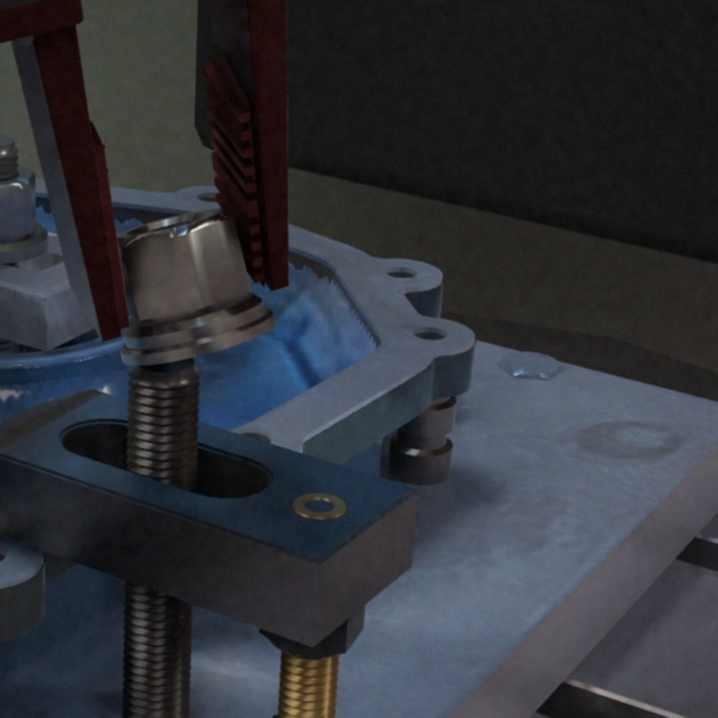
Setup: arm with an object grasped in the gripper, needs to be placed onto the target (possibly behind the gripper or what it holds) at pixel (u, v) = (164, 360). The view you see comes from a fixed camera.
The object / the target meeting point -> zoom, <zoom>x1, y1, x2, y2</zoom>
<zoom>70, 170, 310, 410</zoom>
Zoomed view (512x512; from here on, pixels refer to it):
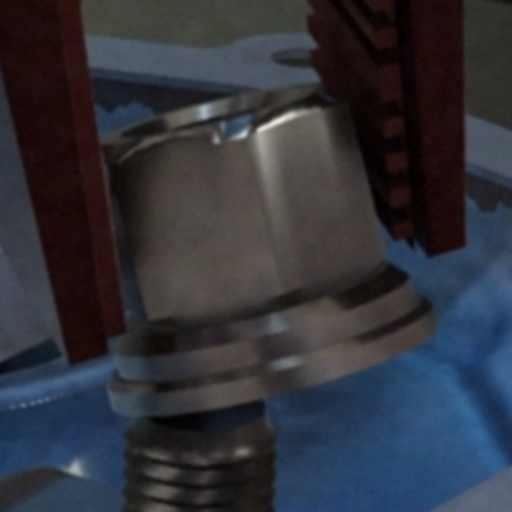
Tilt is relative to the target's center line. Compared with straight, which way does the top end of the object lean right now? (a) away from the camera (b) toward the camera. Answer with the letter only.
a
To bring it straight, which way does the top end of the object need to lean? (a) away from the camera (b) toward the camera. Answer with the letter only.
b
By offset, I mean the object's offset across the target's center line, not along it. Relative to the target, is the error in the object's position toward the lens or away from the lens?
Toward the lens
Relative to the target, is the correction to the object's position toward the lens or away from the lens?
Away from the lens
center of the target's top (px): [200, 406]
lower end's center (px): [275, 366]
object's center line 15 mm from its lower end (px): [236, 215]
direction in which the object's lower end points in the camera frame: [0.23, 0.95, 0.19]
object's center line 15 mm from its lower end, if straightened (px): [280, 218]
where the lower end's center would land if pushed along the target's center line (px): [273, 420]
